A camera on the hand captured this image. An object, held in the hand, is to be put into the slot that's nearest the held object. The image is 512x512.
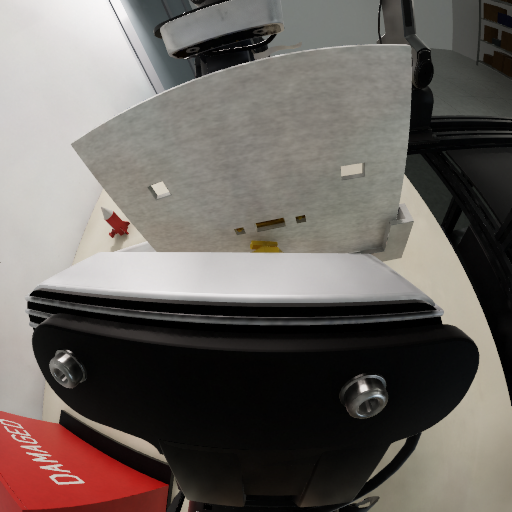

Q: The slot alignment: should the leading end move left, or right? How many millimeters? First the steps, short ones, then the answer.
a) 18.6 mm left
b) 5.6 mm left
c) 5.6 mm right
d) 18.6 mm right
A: Leading end at [263, 243], slot at [270, 225]
Gap along the axis ≈ 7.6 mm
Pushed straight in, it lands at [263, 235]
Its miss has a component of 7.5 px left
Scale that way ≈ 1.34 px/mm
Offset = 7.5 / 1.34 = 5.6 mm
Answer: c
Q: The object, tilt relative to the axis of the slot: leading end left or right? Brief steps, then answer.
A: Leading end at [263, 243]
10 mm back along its center line: [265, 253]
If it were straight, that would be at [264, 253]
The difference has a component of 1.4 px right
At about 1.39 px/mm, that's 1.4 / 1.39 = 1.0 mm
Its back end leans asin(1.0 / 10) = 6° that way, so its leading end points left
Answer: left
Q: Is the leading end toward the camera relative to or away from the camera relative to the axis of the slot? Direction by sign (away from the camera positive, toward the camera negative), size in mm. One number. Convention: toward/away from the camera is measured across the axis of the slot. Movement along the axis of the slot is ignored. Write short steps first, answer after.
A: Leading end at [263, 243], slot at [270, 225]
Gap along the axis ≈ 7.6 mm
Pushed straight in, it lands at [263, 235]
Its miss has a component of 9.9 px away from the camera
Scale that way ≈ 0.9 px/mm
Offset = 9.9 / 0.9 = 11.0 mm
Answer: 11.0
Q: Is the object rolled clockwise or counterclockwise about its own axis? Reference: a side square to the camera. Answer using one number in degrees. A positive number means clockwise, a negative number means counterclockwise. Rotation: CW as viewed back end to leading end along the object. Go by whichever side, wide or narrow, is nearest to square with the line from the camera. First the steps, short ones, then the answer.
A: Across its leading end, its midline runs from [250, 242] to [276, 243]
Square to the camera, that would run from [250, 245] to [276, 240]
So it's rolled about 20° clockwise
Answer: 20
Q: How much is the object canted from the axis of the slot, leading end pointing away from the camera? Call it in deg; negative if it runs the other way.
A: 0
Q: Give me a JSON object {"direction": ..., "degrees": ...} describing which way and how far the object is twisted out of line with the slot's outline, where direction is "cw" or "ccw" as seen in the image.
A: {"direction": "cw", "degrees": 28}
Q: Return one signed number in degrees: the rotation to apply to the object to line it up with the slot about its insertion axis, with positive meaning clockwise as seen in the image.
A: -28
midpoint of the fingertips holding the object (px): [270, 268]
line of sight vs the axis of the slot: 46°
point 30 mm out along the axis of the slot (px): [272, 258]
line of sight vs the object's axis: 50°
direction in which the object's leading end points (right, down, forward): [-0.12, -0.79, 0.60]
